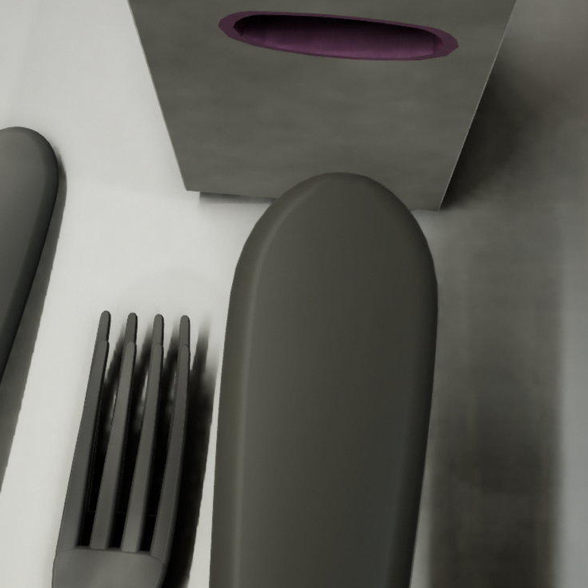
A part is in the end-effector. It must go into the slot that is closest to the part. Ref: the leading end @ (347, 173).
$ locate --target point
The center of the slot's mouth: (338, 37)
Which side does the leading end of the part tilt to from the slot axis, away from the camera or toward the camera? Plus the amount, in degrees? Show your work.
Leading end at (347, 173)
30 mm back along its center line: (315, 483)
If it were straight, that would be at (323, 483)
The difference has a component of 0.3 px away from the camera
At about 1.03 px/mm, that's 0.3 / 1.03 = 0.3 mm
Its tail end leans asin(0.3 / 30) = 1° that way, so its leading end points toward the camera
Final answer: Toward, 1 degree
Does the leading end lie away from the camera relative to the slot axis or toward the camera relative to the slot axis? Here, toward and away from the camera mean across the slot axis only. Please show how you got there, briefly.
Leading end at (347, 173), slot at (338, 37)
Gap along the axis ≈ 14.4 mm
Pushed straight in, it lands at (356, 52)
Its miss has a component of 13.0 px away from the camera
Scale that way ≈ 5.04 px/mm
Offset = 13.0 / 5.04 = 2.6 mm
Final answer: Away
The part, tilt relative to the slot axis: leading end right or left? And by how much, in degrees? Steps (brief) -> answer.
Leading end at (347, 173)
30 mm back along its center line: (315, 483)
If it were straight, that would be at (323, 483)
The difference has a component of 8.2 px left
At about 11.32 px/mm, that's 8.2 / 11.32 = 0.7 mm
Its tail end leans asin(0.7 / 30) = 1° that way, so its leading end points right
Final answer: Right, 1 degree
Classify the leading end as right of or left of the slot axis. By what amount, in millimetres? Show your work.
Leading end at (347, 173), slot at (338, 37)
Gap along the axis ≈ 14.4 mm
Pushed straight in, it lands at (356, 52)
Its miss has a component of 19.5 px right
Scale that way ≈ 9.39 px/mm
Offset = 19.5 / 9.39 = 2.1 mm
Final answer: Right, 2.1 mm
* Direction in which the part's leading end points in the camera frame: [0.09, -0.92, 0.39]
